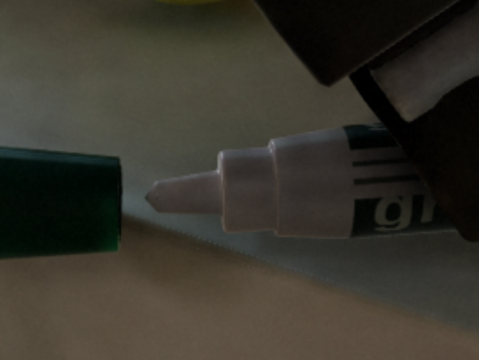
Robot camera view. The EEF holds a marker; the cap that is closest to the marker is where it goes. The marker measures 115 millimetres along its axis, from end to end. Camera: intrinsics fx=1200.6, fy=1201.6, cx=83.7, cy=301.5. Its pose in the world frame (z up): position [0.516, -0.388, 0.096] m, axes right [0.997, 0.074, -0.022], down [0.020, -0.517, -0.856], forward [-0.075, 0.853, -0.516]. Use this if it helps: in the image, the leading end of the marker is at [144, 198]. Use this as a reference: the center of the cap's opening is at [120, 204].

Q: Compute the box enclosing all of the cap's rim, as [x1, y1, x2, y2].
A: [117, 163, 122, 245]
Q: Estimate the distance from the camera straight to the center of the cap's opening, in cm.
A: 19.3 cm
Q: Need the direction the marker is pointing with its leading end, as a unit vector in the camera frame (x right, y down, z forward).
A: [-1.00, 0.07, 0.05]
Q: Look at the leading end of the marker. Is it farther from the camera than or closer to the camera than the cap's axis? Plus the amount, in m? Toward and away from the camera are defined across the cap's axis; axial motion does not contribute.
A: Can't tell exactly from this view: probably between 0.0100 m closer and 0.0150 m farther. A closer look or another angle would help.
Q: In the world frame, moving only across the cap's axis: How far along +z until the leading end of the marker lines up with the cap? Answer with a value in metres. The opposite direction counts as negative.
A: -0.0025
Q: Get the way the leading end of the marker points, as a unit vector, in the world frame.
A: [-1.00, -0.07, -0.07]
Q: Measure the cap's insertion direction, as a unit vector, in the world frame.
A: [-1.00, 0.00, 0.00]
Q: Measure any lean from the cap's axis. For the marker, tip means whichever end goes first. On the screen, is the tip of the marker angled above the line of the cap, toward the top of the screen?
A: No
